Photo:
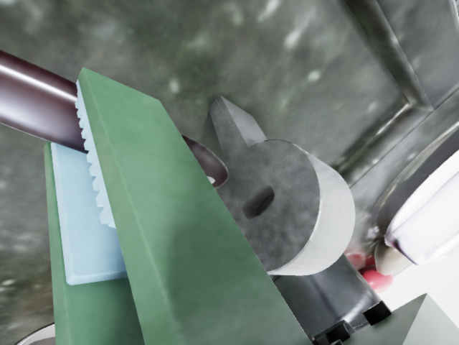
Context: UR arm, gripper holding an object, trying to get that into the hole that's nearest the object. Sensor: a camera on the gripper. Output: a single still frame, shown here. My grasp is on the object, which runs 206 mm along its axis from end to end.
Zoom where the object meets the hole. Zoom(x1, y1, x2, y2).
zoom(200, 120, 300, 220)
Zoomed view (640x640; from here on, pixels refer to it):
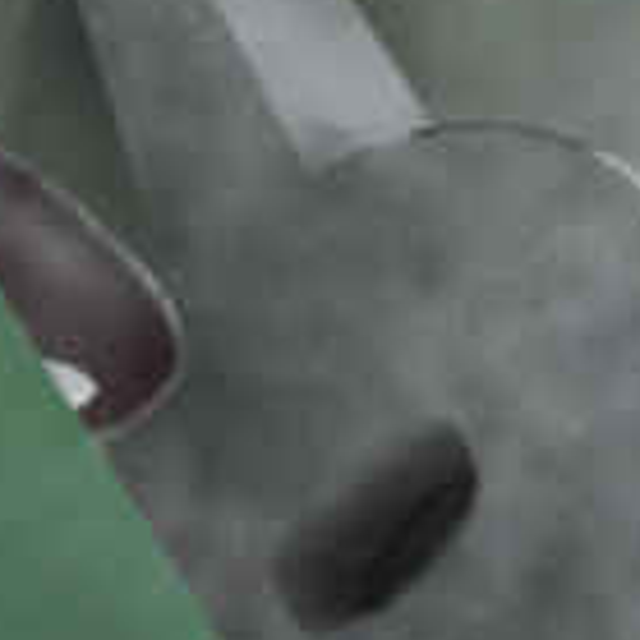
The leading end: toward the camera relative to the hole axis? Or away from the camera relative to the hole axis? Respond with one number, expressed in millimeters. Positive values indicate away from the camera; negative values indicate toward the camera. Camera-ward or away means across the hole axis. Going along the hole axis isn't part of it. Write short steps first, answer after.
Leading end at [152, 382], hole at [371, 525]
Gap along the axis ≈ 19.8 mm
Pushed straight in, it lands at [348, 453]
Its miss has a component of 44.6 px away from the camera
Scale that way ≈ 10.56 px/mm
Offset = 44.6 / 10.56 = 4.2 mm
Answer: 4.2
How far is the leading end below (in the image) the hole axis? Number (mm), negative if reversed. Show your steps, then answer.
Leading end at [152, 382], hole at [371, 525]
Gap along the axis ≈ 19.8 mm
Pushed straight in, it lands at [348, 453]
Its miss has a component of 60.8 px up in the image
Scale that way ≈ 14.05 px/mm
Offset = 60.8 / 14.05 = 4.3 mm
Answer: -4.3
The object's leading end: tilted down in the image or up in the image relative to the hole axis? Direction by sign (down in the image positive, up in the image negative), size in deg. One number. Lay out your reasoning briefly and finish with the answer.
Leading end at [152, 382]
10 mm back along its center line: [29, 332]
If it were straight, that would be at [34, 340]
The difference has a component of 6.0 px up in the image
At about 16.44 px/mm, that's 6.0 / 16.44 = 0.4 mm
Its rear end leans asin(0.4 / 10) = 2° that way, so its leading end points down in the image
Answer: 2
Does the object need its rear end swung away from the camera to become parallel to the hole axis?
No
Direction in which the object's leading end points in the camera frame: [0.74, 0.32, 0.59]
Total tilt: 5 degrees
